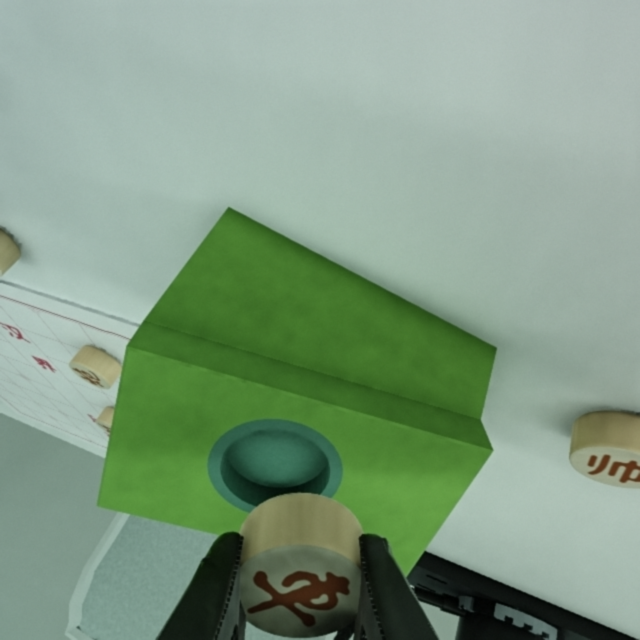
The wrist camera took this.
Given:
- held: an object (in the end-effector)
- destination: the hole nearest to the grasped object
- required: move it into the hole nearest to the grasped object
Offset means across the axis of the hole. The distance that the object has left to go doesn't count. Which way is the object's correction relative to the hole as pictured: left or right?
Left

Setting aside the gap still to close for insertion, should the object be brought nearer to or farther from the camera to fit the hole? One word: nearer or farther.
farther

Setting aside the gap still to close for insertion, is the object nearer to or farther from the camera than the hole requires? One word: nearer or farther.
nearer

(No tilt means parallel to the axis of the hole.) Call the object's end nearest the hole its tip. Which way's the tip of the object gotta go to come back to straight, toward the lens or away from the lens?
Toward

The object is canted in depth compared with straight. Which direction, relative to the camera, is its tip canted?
Away from the camera

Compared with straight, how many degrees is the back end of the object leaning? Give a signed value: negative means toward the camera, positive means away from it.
-4.1°
